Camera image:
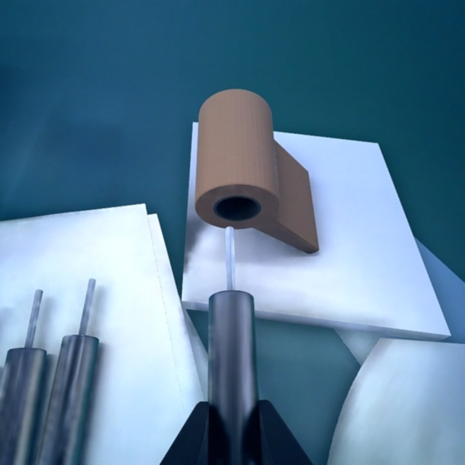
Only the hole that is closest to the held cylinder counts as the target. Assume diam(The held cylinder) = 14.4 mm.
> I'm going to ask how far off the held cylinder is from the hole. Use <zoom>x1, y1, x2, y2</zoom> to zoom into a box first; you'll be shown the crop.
<zoom>60, 130, 320, 390</zoom>
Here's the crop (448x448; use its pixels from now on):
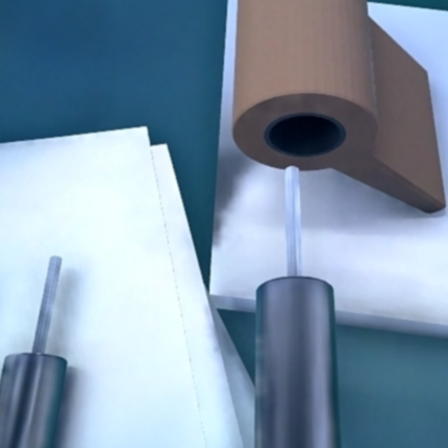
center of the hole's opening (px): (304, 136)
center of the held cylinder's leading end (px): (292, 168)
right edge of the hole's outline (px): (341, 135)
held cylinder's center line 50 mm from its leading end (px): (298, 423)
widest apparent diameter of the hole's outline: 72 px
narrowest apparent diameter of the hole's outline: 39 px
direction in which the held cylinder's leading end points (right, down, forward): [-0.02, -0.86, 0.51]
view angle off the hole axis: 58 deg
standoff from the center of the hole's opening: 11.2 mm
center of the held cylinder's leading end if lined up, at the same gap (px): (305, 179)
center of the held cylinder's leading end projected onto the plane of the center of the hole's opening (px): (291, 123)
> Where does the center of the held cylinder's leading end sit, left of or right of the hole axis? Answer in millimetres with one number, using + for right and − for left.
-2.9
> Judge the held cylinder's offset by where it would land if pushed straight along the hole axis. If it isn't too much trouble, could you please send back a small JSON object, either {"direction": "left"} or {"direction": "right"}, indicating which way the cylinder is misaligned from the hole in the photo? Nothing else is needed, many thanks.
{"direction": "left"}
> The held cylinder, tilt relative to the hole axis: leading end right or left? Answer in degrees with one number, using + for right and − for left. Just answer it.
-1
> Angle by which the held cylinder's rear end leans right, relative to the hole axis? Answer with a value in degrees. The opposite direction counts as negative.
1
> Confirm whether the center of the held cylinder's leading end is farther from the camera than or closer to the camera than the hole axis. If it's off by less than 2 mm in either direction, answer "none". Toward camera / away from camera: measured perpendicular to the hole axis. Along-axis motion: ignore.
closer
